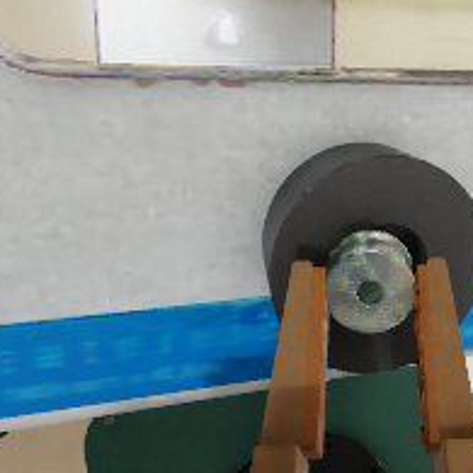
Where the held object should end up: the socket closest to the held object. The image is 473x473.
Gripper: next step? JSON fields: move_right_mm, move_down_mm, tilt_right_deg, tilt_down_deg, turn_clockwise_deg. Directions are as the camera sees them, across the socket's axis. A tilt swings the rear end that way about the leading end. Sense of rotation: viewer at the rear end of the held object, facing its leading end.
{"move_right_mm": 9.5, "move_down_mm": 7.1, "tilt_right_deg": 16, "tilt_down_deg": -7, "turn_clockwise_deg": 0}
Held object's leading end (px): (370, 269)
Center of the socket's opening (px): (385, 267)
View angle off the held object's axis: 28°
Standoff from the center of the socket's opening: 17.6 mm
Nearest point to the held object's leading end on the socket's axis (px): (406, 292)
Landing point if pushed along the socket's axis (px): (353, 246)
